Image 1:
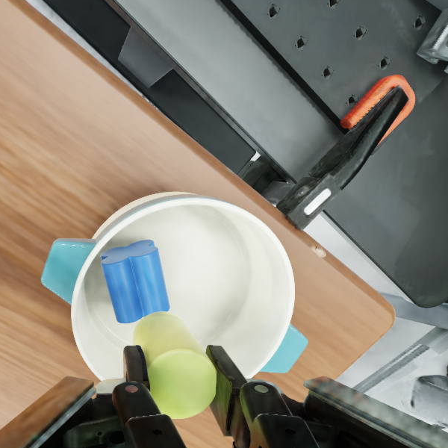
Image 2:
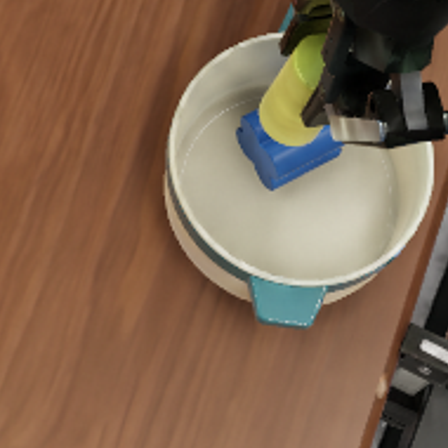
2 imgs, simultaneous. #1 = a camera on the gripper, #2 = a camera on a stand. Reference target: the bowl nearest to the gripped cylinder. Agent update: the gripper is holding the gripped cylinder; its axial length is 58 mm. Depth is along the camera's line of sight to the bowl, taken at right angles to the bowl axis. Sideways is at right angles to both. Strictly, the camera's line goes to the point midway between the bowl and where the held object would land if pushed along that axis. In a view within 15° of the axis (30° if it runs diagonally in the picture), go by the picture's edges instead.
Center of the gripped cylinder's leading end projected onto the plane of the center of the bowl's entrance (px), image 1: (155, 325)
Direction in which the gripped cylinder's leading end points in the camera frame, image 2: [-0.37, 0.30, 0.88]
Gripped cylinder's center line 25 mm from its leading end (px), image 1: (167, 355)
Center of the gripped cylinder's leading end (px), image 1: (160, 338)
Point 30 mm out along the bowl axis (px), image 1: (195, 341)
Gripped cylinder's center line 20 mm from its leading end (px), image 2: (302, 98)
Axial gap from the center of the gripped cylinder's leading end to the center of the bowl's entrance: 16.8 mm
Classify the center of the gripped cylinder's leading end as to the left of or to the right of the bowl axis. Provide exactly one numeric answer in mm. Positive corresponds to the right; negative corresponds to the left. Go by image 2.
-13.5
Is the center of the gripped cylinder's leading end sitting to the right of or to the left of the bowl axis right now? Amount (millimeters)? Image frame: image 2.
13.5 mm left
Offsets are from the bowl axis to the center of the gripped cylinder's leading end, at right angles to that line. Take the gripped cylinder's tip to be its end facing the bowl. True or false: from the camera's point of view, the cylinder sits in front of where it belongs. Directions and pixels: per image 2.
False
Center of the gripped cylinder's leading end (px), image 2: (290, 116)
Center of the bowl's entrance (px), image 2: (303, 156)
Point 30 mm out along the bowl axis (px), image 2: (314, 134)
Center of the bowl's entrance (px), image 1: (183, 316)
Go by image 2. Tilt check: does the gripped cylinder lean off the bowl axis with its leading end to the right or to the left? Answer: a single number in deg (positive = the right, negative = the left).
-5
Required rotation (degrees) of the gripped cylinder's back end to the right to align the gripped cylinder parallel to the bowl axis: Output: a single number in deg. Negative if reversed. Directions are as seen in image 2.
-5
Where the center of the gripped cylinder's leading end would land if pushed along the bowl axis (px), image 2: (284, 129)
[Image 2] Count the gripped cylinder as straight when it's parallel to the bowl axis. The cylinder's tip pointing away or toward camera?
toward
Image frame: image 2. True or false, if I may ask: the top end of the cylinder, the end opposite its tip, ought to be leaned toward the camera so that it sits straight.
True
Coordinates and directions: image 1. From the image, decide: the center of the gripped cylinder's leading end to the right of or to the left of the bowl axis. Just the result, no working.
Left
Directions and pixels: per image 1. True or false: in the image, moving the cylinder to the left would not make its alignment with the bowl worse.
False
